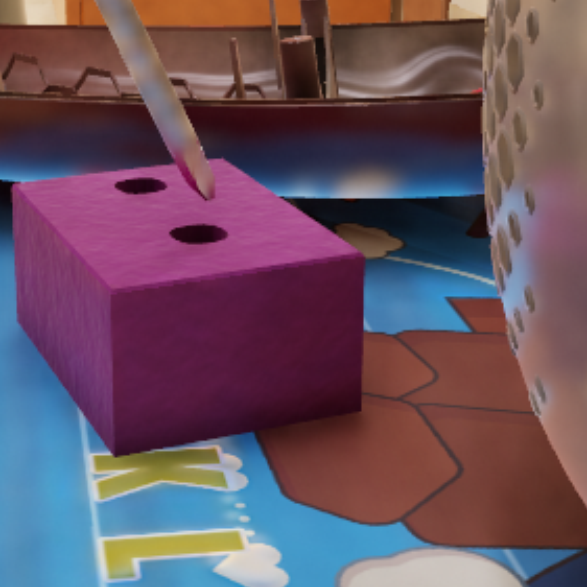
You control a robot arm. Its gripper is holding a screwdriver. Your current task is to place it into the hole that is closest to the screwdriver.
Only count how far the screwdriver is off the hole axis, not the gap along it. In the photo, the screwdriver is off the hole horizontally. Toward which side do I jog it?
The left side
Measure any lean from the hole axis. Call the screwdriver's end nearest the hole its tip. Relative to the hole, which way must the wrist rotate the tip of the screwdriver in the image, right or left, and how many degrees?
Left, 23 degrees
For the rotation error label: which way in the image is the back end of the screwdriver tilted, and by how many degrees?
Left, 23°
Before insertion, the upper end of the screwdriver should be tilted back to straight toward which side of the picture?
Right
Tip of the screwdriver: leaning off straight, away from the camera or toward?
Away
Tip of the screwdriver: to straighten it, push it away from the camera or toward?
Toward
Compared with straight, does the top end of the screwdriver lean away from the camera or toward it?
toward
